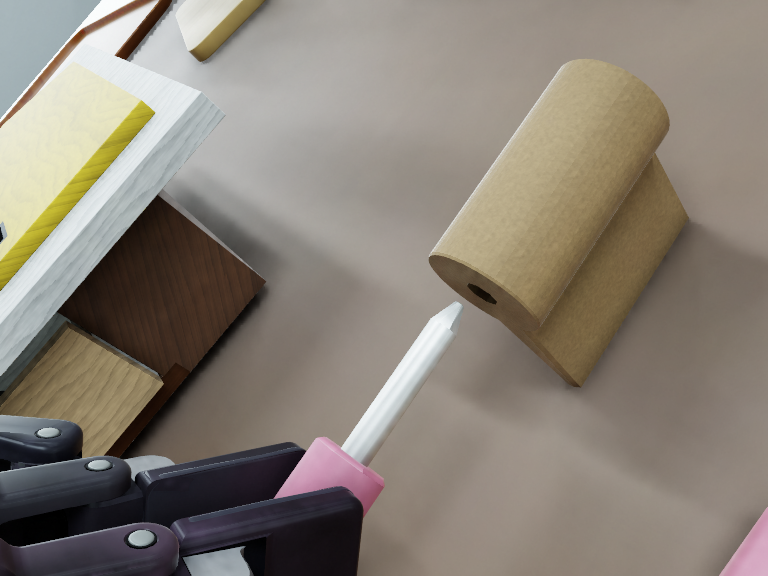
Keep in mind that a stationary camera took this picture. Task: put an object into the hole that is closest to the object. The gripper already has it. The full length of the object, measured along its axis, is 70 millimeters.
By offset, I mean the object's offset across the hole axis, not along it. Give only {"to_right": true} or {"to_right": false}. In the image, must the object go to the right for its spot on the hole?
{"to_right": true}
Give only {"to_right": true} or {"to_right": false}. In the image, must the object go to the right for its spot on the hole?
{"to_right": true}
